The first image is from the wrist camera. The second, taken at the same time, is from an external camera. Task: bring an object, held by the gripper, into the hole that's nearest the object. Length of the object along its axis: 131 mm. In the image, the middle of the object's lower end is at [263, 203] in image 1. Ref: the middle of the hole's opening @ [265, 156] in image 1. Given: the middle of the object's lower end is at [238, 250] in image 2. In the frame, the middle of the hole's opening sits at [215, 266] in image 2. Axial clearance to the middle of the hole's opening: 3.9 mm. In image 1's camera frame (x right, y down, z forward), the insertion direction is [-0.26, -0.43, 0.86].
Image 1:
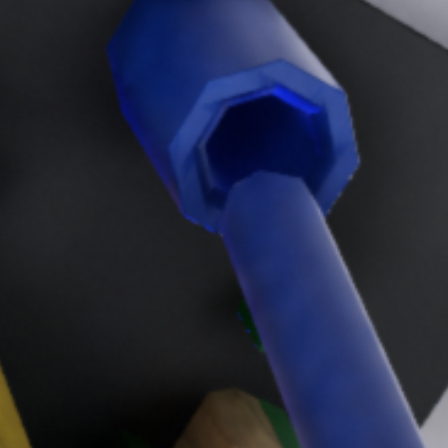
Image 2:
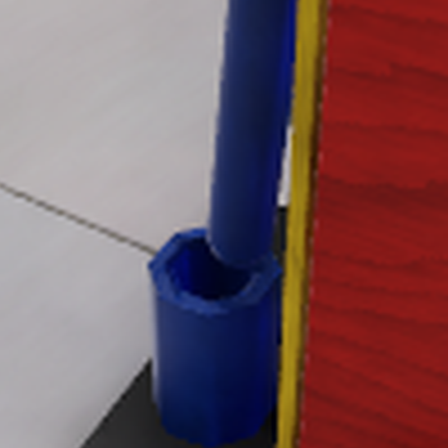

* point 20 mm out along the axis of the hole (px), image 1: [320, 234]
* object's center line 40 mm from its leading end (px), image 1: [350, 413]
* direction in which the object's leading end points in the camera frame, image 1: [-0.19, -0.49, 0.85]
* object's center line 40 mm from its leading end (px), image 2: [264, 26]
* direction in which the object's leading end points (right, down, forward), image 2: [-0.21, 0.75, 0.63]
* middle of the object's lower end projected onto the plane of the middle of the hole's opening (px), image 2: [238, 270]
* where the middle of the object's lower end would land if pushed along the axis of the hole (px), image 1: [253, 188]
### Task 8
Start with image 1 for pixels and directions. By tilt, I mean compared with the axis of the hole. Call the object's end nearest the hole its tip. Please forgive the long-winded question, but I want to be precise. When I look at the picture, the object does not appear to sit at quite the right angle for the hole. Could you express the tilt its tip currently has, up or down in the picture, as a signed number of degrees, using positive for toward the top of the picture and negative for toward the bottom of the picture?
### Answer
+4°
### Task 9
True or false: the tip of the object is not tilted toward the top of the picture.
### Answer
False
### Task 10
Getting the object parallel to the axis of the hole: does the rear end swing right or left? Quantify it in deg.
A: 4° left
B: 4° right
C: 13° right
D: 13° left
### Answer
B
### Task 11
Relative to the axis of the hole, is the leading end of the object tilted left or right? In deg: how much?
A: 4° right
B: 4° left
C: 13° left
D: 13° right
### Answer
A
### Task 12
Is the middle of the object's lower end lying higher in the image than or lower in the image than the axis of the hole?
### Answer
lower
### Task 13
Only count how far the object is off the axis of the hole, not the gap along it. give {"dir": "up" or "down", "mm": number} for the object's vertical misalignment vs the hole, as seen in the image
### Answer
{"dir": "down", "mm": 3.2}
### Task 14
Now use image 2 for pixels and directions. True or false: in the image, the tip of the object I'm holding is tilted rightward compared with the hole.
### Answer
False
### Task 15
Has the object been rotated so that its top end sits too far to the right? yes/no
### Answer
yes
